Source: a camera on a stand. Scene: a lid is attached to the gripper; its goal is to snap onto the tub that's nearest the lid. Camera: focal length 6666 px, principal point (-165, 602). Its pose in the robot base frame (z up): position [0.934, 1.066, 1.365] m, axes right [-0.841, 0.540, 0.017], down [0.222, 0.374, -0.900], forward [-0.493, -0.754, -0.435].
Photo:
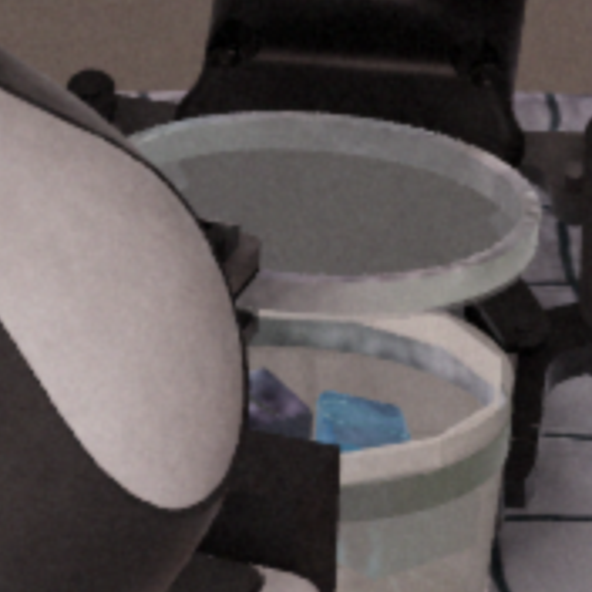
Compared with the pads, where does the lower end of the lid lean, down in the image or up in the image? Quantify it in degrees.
Down, 86°
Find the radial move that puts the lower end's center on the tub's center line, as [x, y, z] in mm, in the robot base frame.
[-0.5, -1.2, 0.0]
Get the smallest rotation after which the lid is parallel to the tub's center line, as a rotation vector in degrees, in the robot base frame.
[0, 1, 0]
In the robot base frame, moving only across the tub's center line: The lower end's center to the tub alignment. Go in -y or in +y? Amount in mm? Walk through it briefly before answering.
Move right ≈ -0.3 mm, along [-0.79, 0.61, 0.00]
Move away from the camera ≈ 1.3 mm, along [-0.61, -0.79, 0.00]
y: -0.3 × 0.61 + 1.3 × -0.79 = -1.2 mm
Answer: -y, 1.2 mm
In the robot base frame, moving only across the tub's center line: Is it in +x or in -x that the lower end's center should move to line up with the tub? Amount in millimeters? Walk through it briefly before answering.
Move right ≈ -0.3 mm, along [-0.79, 0.61, 0.00]
Move away from the camera ≈ 1.3 mm, along [-0.61, -0.79, 0.00]
x: -0.3 × -0.79 + 1.3 × -0.61 = -0.6 mm
Answer: -x, 0.6 mm
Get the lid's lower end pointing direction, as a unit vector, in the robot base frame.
[0.02, 0.00, -1.00]
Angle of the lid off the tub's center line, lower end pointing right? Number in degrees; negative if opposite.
-1
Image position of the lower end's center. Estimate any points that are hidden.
(307, 233)
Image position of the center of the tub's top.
(299, 369)
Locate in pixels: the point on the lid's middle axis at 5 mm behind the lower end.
(309, 212)
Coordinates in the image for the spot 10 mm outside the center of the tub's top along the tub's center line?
(301, 328)
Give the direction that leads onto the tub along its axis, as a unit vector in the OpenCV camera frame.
[-0.02, 0.90, 0.44]
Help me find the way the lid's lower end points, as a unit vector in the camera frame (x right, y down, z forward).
[-0.03, 0.90, 0.43]
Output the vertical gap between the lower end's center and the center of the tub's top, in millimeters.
33.9 mm
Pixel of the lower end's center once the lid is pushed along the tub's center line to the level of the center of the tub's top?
(300, 371)
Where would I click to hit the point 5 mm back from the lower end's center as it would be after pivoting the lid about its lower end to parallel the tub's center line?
(308, 212)
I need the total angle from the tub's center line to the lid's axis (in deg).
1°
